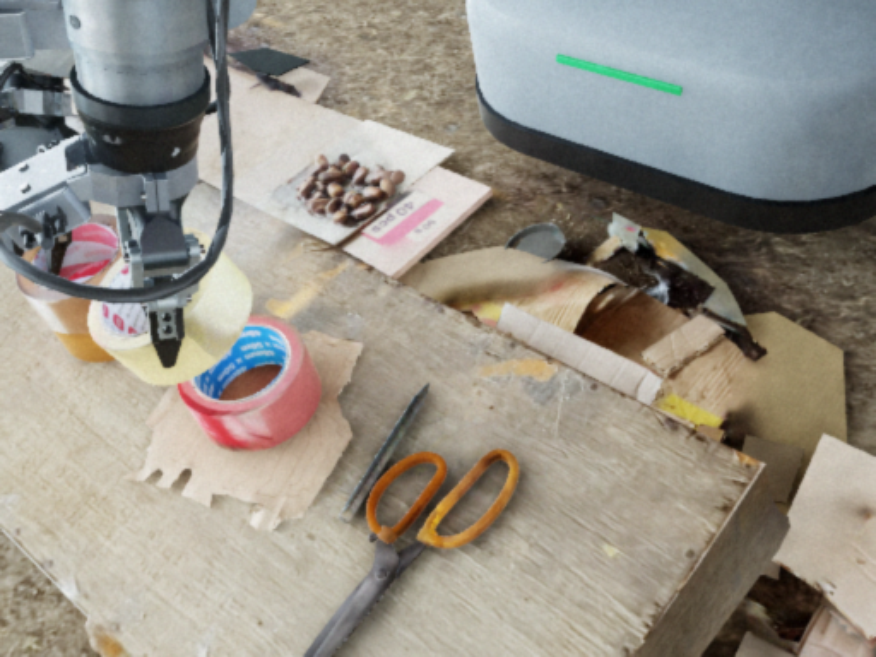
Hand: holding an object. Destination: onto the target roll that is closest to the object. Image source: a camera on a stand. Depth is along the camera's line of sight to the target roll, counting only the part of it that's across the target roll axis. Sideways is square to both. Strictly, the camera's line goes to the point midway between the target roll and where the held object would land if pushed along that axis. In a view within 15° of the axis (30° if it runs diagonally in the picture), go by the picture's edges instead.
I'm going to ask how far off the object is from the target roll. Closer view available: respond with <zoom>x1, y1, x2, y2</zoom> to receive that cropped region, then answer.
<zoom>80, 210, 430, 560</zoom>
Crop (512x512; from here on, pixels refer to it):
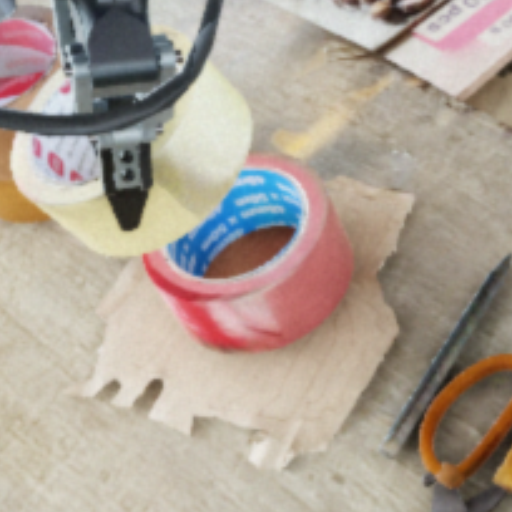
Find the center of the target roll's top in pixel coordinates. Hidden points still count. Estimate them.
(234, 222)
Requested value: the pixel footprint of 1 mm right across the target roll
2.0
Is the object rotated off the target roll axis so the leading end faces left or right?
Right
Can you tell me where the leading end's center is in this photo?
(162, 166)
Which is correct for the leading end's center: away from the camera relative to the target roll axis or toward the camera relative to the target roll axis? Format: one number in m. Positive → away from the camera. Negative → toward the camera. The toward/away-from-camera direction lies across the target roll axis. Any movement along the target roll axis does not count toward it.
-0.0129
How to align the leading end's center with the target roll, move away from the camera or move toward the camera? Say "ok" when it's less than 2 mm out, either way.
Away
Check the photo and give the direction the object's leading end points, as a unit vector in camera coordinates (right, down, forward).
[0.39, 0.54, 0.74]
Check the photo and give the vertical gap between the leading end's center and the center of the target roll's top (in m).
0.0694
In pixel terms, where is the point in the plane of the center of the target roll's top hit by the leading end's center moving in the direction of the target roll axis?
(212, 254)
